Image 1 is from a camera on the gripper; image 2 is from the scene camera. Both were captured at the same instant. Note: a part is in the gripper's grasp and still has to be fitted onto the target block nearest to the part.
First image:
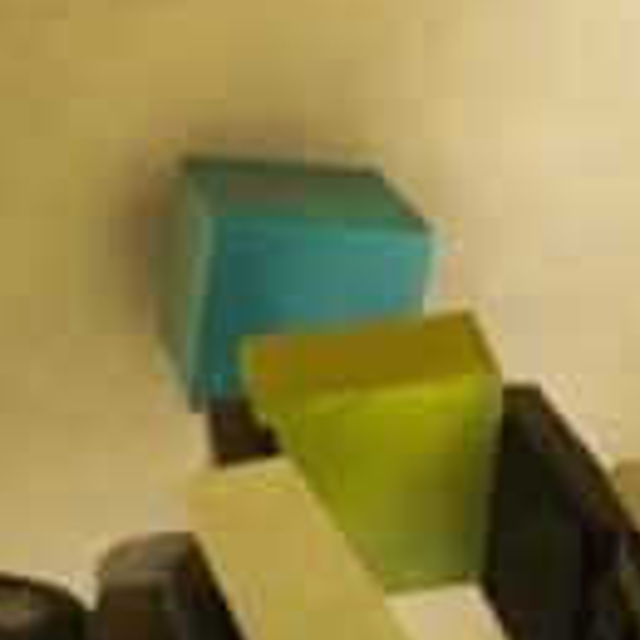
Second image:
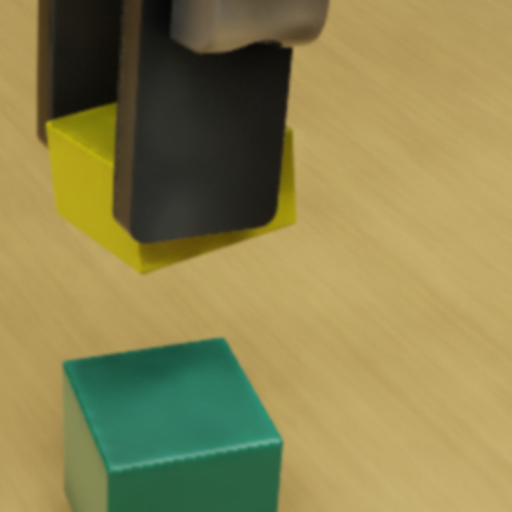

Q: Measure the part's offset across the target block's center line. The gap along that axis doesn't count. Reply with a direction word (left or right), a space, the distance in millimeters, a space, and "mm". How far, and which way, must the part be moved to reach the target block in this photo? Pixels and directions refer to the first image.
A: right 2.1 mm
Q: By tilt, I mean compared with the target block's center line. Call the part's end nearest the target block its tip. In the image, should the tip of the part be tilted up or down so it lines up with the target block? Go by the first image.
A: down
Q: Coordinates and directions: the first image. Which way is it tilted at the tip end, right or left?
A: right
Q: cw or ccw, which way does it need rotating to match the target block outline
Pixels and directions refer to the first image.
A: cw
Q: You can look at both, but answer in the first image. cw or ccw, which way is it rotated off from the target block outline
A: ccw
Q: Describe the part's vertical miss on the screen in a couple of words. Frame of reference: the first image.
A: Too far up
